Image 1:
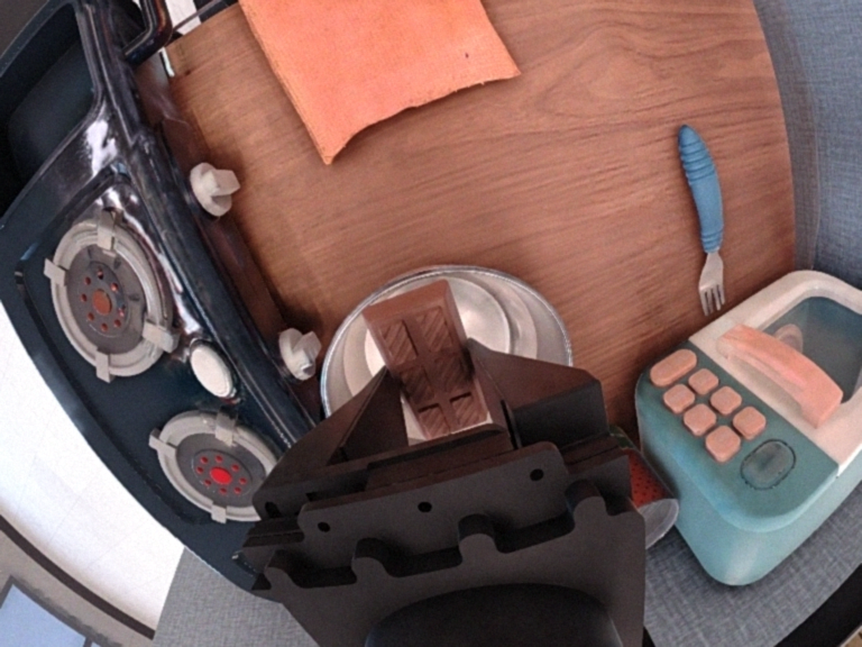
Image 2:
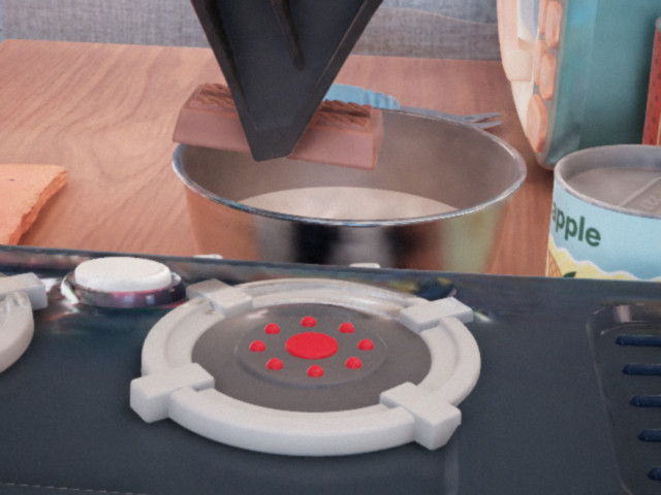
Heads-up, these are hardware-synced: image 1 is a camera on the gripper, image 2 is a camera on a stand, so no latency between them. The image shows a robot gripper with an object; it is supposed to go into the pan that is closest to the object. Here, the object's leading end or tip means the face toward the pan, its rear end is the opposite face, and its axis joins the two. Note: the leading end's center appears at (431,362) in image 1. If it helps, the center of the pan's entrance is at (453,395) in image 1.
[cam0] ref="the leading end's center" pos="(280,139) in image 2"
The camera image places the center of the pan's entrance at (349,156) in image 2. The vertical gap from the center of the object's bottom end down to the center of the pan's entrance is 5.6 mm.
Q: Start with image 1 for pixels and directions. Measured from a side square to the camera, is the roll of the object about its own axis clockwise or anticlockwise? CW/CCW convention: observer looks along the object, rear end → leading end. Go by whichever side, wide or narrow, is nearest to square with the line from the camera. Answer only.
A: Anticlockwise
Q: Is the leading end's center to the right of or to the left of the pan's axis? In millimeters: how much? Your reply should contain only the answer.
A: 5.5 mm left
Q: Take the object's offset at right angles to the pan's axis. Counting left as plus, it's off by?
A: 5.5 mm
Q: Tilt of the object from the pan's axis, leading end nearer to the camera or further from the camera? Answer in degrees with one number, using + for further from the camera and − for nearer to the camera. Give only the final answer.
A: -5
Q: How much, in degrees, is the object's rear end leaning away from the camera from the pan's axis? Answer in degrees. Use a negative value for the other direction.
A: 5
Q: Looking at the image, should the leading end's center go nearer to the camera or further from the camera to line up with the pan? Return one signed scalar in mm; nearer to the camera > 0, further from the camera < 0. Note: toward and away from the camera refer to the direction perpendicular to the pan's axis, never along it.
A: -22.6
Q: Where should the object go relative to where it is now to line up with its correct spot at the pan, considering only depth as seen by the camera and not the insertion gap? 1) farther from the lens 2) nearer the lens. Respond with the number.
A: 1
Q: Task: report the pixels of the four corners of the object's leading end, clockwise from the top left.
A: (359,308), (446,276), (489,405), (418,429)
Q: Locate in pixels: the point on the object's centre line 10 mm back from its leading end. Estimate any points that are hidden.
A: (434,377)
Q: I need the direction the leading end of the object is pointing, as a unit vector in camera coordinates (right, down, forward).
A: [-0.13, -0.46, 0.88]
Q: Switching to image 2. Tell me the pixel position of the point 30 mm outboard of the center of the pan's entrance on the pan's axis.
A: (352,70)
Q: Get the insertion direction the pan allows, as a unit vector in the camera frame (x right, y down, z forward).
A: [-0.02, 0.92, 0.39]
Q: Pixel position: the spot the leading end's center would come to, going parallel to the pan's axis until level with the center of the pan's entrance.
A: (280,155)
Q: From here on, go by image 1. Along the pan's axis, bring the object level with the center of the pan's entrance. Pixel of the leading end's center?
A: (429,356)
